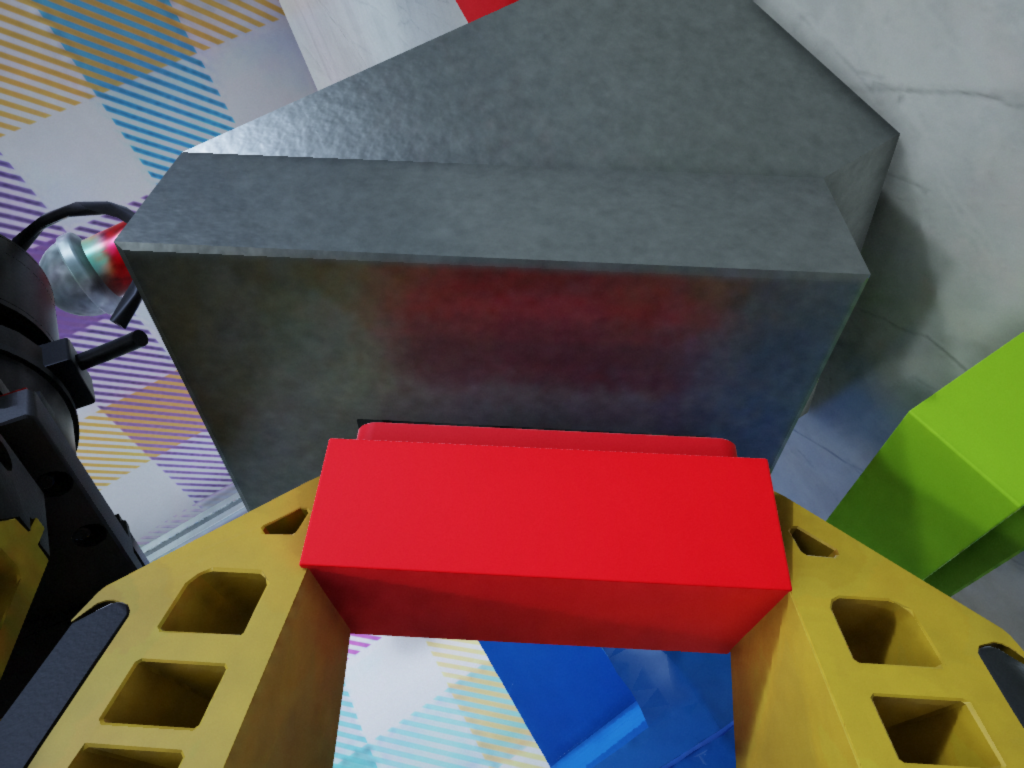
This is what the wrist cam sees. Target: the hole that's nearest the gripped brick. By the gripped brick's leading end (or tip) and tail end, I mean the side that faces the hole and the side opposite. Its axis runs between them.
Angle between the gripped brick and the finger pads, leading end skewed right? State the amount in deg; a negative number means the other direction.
0
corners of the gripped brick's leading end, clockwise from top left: (355, 419), (740, 437), (700, 513), (381, 497)
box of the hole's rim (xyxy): [356, 418, 706, 528]
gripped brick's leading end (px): (543, 470)
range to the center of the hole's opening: 13.8 cm
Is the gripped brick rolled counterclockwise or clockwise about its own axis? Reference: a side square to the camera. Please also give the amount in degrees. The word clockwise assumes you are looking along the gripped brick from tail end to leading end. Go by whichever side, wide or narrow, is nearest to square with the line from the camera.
clockwise, 2 degrees
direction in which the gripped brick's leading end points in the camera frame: [0.05, -0.81, 0.58]
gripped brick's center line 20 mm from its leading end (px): (539, 587)
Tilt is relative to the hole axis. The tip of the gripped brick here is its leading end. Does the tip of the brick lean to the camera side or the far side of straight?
It leans to the camera side, by 7°.
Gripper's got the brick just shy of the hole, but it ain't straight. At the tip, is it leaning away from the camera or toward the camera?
Toward
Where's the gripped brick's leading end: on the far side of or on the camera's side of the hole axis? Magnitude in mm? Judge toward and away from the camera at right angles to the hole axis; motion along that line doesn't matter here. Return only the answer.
camera's side, 20 mm
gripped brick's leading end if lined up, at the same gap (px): (525, 530)
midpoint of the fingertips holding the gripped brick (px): (546, 488)
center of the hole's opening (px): (527, 478)
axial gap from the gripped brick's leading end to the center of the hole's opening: 12 mm
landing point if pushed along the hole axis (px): (544, 415)
